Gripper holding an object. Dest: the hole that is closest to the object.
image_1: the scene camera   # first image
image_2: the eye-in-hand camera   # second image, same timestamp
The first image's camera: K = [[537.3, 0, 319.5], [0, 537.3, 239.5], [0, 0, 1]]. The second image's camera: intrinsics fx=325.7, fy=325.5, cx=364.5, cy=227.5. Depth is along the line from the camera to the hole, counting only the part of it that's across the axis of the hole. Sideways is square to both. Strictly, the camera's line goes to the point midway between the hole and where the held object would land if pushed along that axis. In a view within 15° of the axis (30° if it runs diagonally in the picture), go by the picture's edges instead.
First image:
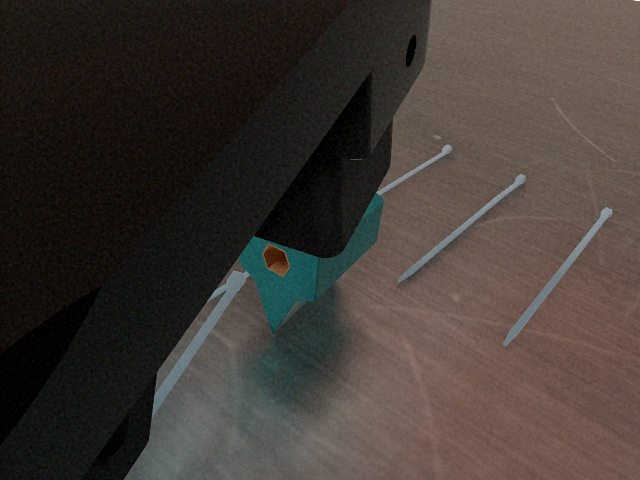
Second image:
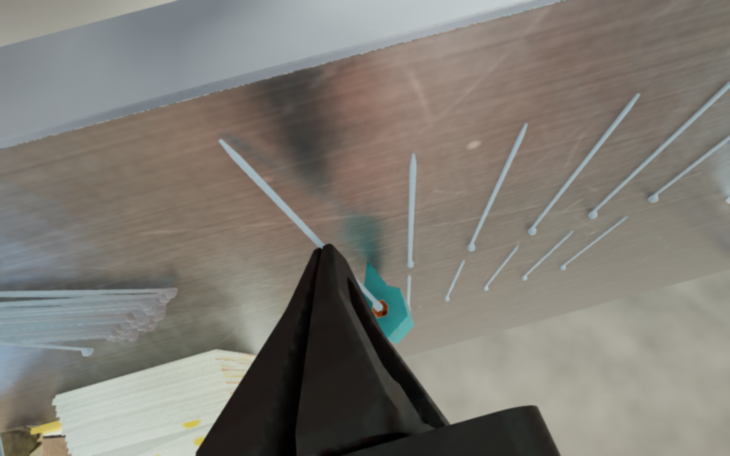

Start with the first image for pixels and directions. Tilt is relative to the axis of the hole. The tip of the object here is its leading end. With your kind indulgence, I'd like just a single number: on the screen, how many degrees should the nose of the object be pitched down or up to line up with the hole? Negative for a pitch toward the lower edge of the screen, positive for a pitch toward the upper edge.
-16°
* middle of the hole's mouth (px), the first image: (276,260)
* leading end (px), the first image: (241,273)
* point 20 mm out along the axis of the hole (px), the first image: (229,297)
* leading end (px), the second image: (380,308)
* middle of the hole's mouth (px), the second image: (380,308)
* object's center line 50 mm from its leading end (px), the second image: (333,261)
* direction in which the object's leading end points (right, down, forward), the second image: [0.41, 0.57, 0.71]
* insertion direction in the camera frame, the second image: [0.23, 0.40, 0.89]
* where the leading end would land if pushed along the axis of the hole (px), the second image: (384,312)
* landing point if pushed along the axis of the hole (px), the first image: (271,250)
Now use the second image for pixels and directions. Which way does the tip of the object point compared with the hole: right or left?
Right
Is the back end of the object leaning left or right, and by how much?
Left, 12°
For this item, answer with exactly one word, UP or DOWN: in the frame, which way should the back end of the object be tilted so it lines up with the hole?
DOWN
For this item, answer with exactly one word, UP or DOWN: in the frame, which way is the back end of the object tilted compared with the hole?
UP
